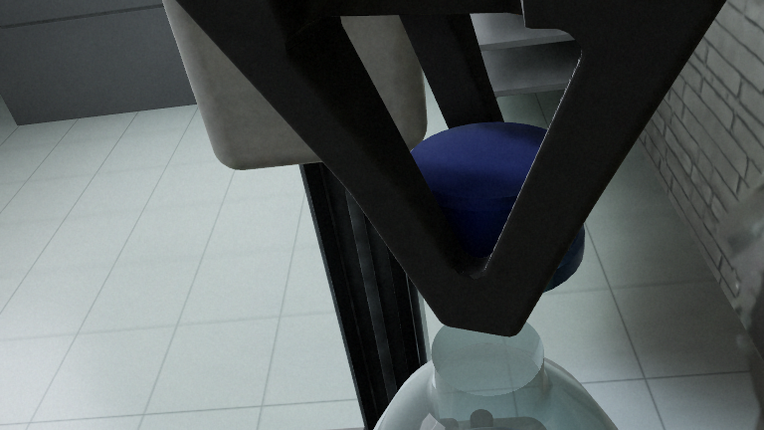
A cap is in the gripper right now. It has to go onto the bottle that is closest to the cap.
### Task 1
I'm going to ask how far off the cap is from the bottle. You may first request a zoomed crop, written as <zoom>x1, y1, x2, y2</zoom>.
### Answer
<zoom>220, 10, 640, 430</zoom>
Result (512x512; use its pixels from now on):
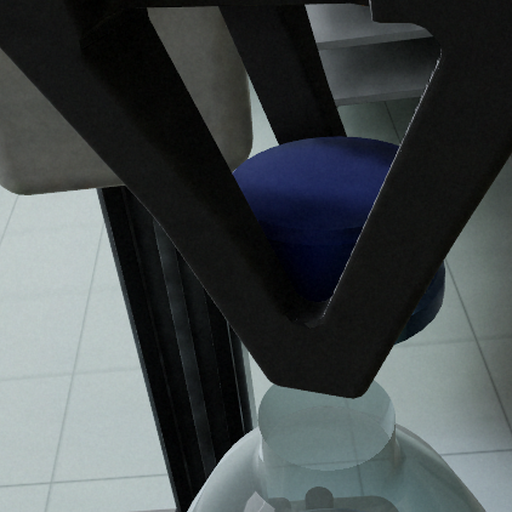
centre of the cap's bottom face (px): (331, 286)
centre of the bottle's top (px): (325, 414)
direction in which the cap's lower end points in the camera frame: [0.12, 0.84, 0.52]
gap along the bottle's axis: 0.0328 m
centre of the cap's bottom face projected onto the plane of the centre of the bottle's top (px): (338, 419)
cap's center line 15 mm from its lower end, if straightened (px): (328, 211)

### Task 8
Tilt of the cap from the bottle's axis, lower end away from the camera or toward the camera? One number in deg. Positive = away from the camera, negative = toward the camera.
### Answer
-5

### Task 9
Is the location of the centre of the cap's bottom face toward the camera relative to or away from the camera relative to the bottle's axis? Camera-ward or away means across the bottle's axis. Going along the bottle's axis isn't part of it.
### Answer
toward

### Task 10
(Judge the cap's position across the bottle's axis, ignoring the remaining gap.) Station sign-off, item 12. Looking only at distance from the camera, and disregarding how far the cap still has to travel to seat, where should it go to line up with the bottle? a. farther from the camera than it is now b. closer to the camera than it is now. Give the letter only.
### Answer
a

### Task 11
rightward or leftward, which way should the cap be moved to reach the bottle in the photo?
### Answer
leftward

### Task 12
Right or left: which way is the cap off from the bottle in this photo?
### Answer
It's off to the right.

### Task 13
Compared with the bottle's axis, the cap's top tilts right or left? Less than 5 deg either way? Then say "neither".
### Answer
neither
